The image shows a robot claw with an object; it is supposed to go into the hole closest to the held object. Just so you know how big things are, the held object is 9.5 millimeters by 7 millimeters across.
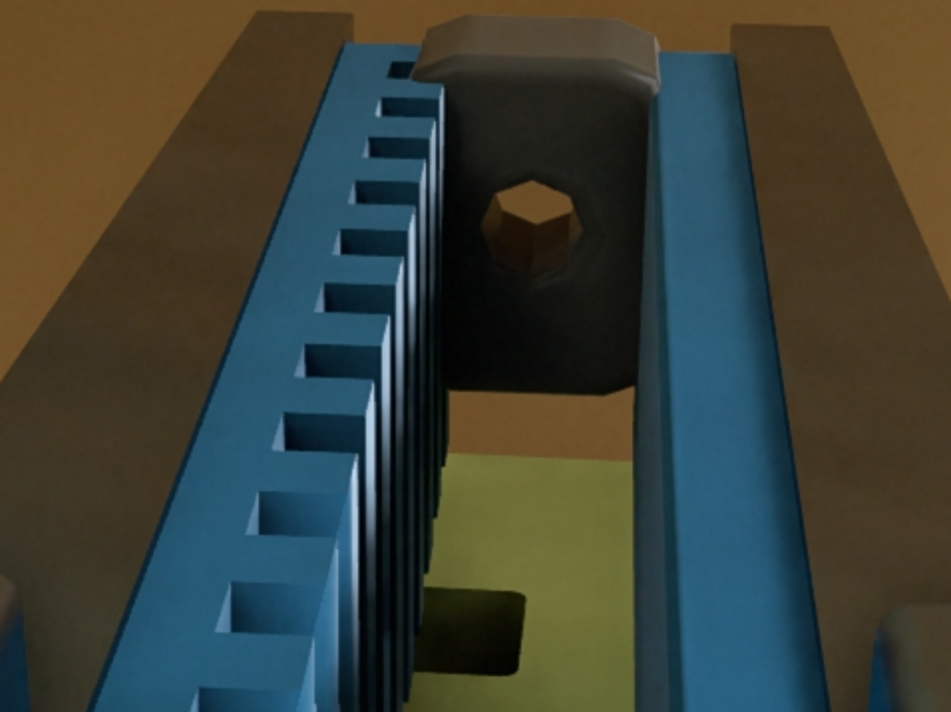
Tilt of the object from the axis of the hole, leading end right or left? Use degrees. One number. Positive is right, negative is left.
1
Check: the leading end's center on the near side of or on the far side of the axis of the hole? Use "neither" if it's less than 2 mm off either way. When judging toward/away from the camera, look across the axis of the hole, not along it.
neither
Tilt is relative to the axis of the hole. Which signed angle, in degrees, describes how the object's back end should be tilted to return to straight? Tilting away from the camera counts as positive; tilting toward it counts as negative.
+5°
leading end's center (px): [530, 362]
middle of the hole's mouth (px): [386, 625]
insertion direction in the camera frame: [-0.03, 0.96, 0.26]
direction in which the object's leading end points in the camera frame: [-0.02, 0.94, 0.35]
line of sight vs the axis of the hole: 66°
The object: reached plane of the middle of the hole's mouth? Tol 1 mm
no
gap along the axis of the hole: 10.7 mm
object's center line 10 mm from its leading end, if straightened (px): [539, 98]
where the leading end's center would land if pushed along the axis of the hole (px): [521, 627]
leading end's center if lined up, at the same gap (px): [390, 360]
